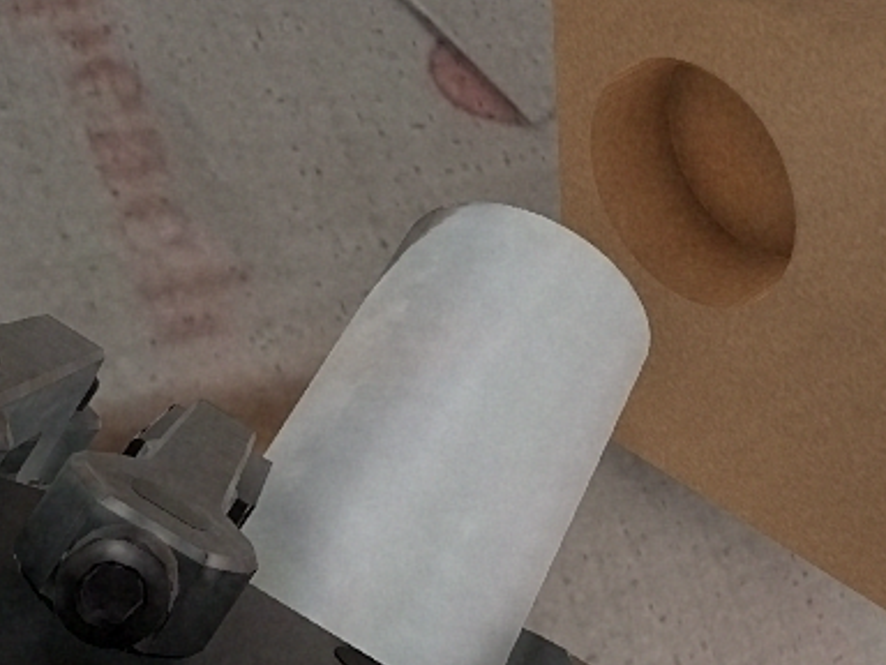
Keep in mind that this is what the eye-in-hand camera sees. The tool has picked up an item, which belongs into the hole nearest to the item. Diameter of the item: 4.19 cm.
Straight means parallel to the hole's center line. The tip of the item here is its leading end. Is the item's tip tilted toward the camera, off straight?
No.
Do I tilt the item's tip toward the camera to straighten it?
Yes.
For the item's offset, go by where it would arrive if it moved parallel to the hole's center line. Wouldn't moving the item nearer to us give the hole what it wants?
Yes
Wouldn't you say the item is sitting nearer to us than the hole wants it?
No
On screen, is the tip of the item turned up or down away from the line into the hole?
up
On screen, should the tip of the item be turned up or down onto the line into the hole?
down
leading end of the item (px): (523, 302)
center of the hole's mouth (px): (686, 188)
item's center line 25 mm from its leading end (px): (456, 424)
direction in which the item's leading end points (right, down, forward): [0.39, -0.75, 0.53]
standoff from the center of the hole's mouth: 35.9 mm
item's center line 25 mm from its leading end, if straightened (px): (400, 377)
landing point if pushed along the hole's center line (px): (675, 211)
